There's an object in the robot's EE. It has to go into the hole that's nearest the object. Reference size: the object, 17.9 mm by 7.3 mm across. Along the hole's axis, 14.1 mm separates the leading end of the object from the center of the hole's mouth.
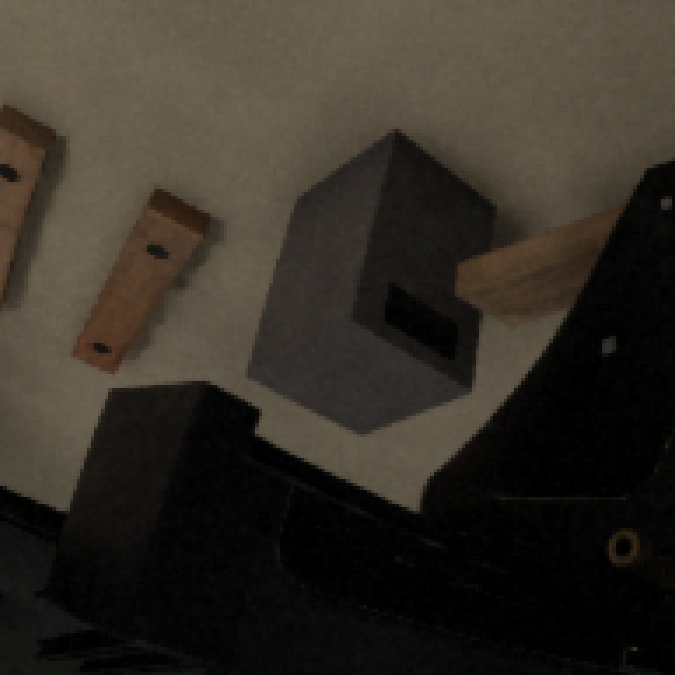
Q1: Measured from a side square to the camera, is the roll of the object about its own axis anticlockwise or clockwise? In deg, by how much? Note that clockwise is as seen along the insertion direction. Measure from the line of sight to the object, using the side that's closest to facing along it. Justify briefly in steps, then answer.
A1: Across its leading end, its midline runs from (484, 312) to (486, 280)
Square to the camera, that would run from (490, 313) to (479, 279)
So it's rolled about 34° clockwise
=> Clockwise, 34°

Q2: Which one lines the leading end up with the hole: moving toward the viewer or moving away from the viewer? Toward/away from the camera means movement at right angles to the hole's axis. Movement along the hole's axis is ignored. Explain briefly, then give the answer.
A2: Leading end at (485, 296), hole at (422, 322)
Gap along the axis ≈ 14.1 mm
Pushed straight in, it lands at (439, 318)
Its miss has a component of 16.9 px away from the viewer
Scale that way ≈ 3.16 px/mm
Offset = 16.9 / 3.16 = 5.3 mm
=> Toward

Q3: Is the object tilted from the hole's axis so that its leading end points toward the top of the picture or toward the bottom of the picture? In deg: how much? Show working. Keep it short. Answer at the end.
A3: Leading end at (485, 296)
20 mm back along its center line: (563, 270)
If it were straight, that would be at (558, 261)
The difference has a component of 10.2 px toward the bottom of the picture
At about 5.23 px/mm, that's 10.2 / 5.23 = 2.0 mm
Its rear end leans asin(2.0 / 20) = 6° that way, so its leading end points toward the top of the picture
=> Up, 6°

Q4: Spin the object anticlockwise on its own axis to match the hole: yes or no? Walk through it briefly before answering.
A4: Across its leading end, its midline runs from (484, 312) to (486, 280)
Matched to the hole, that would run from (482, 311) to (487, 281)
So it's rolled about 7° anticlockwise
=> No

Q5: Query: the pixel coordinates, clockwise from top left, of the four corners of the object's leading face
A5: (457, 263), (513, 297), (512, 328), (454, 295)

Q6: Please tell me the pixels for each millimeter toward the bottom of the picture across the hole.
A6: 4.8

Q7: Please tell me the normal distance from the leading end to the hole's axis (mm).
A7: 5.4 mm
